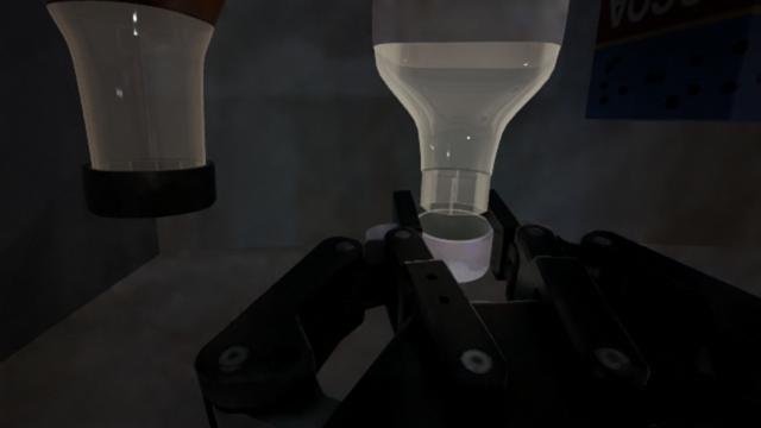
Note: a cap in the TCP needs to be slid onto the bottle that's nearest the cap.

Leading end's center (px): [452, 224]
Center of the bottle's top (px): [453, 208]
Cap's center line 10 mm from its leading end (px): [450, 247]
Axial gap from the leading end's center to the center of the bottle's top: 5.6 mm
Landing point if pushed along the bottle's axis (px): [453, 209]

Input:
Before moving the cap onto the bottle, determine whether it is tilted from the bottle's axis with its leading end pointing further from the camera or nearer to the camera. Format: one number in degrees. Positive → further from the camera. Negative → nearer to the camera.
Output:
-11

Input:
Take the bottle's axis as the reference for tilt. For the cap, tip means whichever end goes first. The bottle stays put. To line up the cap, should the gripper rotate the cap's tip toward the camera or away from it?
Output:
Rotate the tip 11° away from the camera.

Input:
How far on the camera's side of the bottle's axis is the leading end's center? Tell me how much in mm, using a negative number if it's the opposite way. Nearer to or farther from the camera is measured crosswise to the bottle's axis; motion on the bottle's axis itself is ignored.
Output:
2.8

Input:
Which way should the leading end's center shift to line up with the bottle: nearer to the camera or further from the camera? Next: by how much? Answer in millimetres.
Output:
2.8 mm further
